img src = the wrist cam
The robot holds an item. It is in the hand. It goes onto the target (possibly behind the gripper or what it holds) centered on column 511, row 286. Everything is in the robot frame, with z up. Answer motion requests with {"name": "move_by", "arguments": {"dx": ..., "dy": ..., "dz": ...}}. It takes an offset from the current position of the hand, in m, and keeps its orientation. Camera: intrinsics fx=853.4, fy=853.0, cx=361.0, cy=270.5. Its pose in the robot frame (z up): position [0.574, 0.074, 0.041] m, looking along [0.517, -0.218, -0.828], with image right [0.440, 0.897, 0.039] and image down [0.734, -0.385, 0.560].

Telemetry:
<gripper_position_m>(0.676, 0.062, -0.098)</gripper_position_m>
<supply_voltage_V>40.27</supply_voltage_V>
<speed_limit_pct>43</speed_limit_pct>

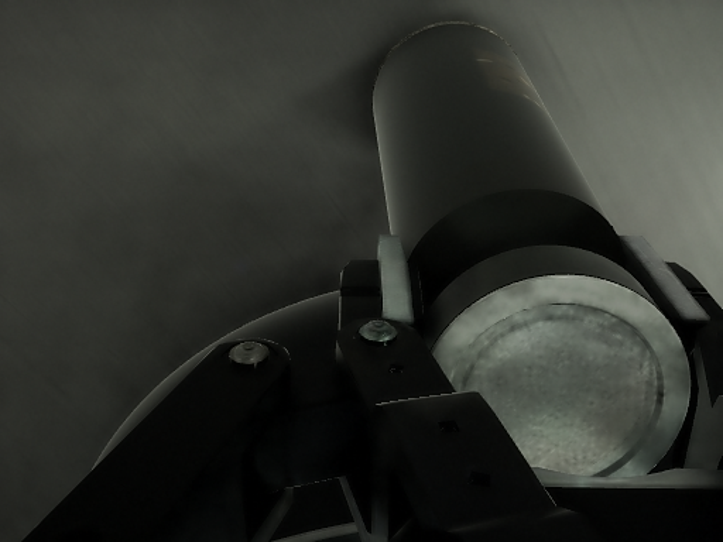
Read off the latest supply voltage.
40.27 V

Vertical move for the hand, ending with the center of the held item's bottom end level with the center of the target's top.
{"name": "move_by", "arguments": {"dx": 0.000, "dy": 0.000, "dz": -0.019}}
